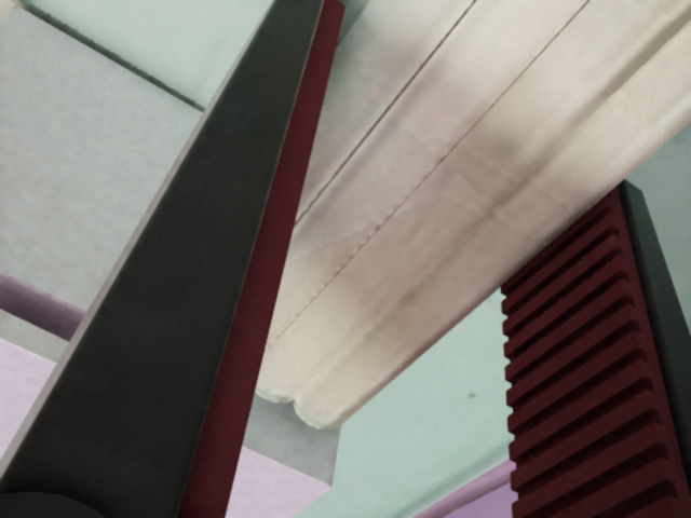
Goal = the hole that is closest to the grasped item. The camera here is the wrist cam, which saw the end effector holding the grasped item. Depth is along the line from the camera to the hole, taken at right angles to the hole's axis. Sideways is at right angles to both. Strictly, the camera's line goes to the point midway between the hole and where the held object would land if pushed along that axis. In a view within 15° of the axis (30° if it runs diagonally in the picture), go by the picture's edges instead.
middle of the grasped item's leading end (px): (233, 367)
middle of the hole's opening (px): (106, 340)
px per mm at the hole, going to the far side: 4.5
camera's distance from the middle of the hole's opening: 15.7 cm
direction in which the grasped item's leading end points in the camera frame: [-0.54, 0.59, 0.60]
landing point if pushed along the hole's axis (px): (204, 398)
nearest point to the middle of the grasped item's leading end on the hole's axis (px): (130, 304)
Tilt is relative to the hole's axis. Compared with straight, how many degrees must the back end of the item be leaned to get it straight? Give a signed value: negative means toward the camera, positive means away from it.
-2.2°
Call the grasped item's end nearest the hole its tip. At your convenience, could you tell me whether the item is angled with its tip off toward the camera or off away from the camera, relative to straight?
Toward
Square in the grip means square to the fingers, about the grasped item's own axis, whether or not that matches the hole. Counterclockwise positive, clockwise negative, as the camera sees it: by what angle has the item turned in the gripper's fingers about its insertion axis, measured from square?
-10.8°
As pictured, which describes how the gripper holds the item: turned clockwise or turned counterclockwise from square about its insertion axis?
It's held turned clockwise from square.
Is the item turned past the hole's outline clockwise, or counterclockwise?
clockwise
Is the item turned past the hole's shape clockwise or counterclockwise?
clockwise
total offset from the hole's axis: 22 mm
